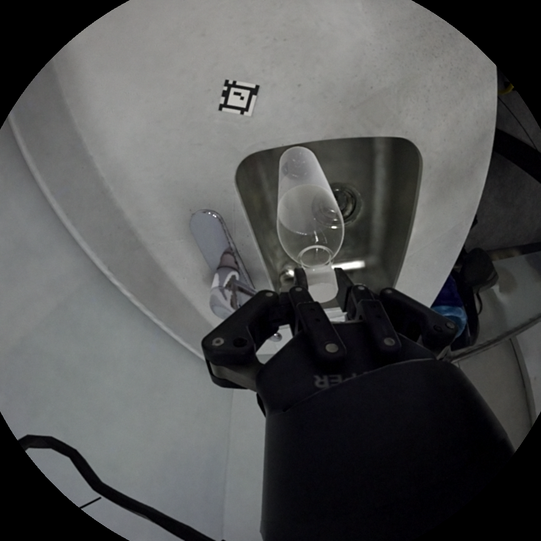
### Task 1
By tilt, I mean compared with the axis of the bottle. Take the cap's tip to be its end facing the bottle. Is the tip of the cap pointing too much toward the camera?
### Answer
Yes
